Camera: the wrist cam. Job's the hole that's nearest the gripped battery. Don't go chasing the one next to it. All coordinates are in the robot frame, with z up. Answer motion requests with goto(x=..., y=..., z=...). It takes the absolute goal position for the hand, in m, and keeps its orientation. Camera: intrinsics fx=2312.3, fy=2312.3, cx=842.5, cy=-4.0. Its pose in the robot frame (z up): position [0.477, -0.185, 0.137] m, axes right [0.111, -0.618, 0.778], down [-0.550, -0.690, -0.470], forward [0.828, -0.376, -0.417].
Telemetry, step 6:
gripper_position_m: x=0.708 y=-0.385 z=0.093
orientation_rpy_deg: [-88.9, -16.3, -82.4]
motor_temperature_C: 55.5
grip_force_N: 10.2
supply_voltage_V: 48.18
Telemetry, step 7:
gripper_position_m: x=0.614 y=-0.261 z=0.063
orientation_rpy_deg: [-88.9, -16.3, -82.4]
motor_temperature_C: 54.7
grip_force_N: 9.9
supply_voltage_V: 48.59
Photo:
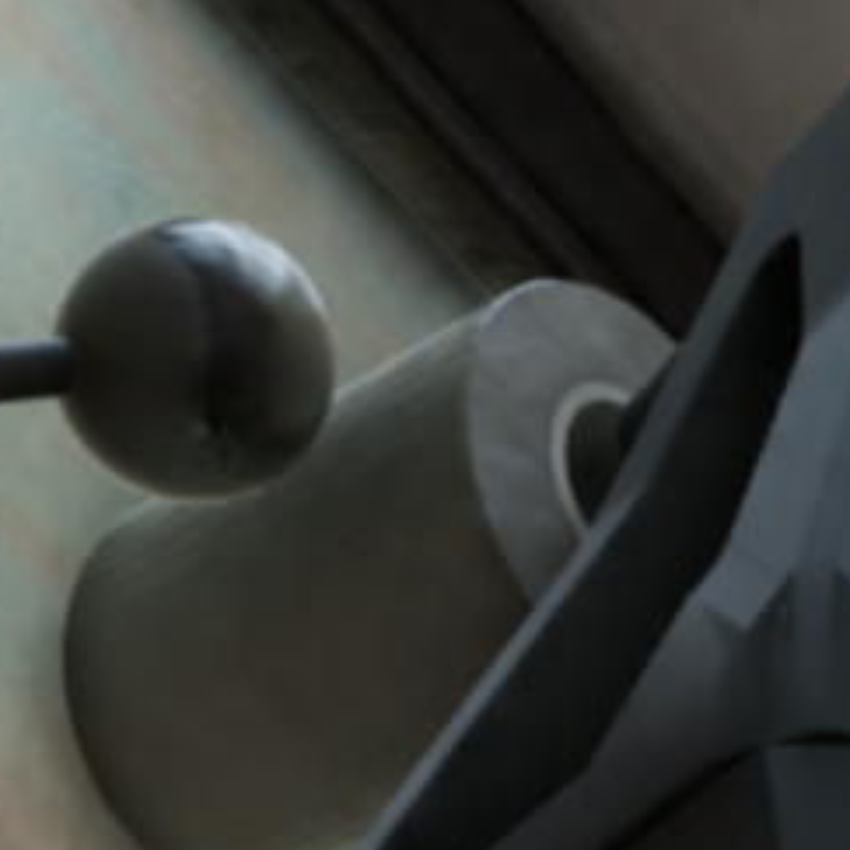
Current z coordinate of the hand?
0.063

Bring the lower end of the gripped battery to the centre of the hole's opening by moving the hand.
goto(x=0.611, y=-0.259, z=0.062)

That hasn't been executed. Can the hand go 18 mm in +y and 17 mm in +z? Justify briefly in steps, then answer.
Now at x=0.614 y=-0.261 z=0.063
Move by x=0.000 y=0.018 z=0.017
x: 0.614 + 0.000 = 0.614
y: -0.261 + 0.018 = -0.243
z: 0.063 + 0.017 = 0.080
Answer: goto(x=0.614, y=-0.243, z=0.080)
